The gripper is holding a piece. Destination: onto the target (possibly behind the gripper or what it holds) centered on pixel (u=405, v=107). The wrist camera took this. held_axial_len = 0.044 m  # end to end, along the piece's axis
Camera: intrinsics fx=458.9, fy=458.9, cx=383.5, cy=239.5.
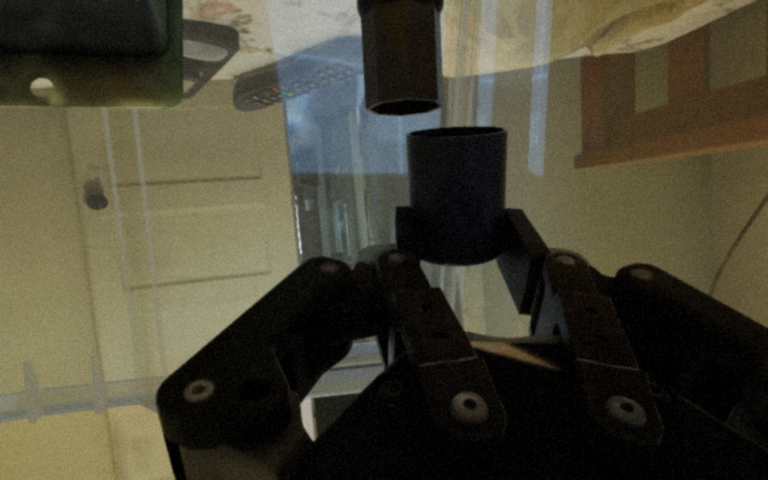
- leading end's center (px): [455, 131]
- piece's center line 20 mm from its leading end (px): [456, 188]
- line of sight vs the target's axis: 78°
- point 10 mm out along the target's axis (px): [406, 135]
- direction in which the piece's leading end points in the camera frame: [-0.06, -0.95, -0.32]
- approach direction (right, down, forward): [-0.05, -1.00, -0.07]
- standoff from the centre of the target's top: 11.5 mm
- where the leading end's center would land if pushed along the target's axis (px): [454, 97]
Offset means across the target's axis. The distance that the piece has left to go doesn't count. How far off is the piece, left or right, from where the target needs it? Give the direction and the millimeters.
17.6 mm right
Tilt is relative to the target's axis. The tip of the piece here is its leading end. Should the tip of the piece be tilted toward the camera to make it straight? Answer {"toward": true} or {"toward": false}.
{"toward": false}
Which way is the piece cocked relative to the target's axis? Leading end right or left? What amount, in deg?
1° right
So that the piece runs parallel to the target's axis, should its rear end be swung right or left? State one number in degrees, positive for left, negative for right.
-1
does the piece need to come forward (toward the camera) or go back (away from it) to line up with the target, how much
back, 10.5 mm
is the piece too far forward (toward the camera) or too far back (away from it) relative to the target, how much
too far forward, 10.5 mm
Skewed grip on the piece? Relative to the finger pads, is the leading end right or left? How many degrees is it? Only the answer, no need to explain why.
5° left
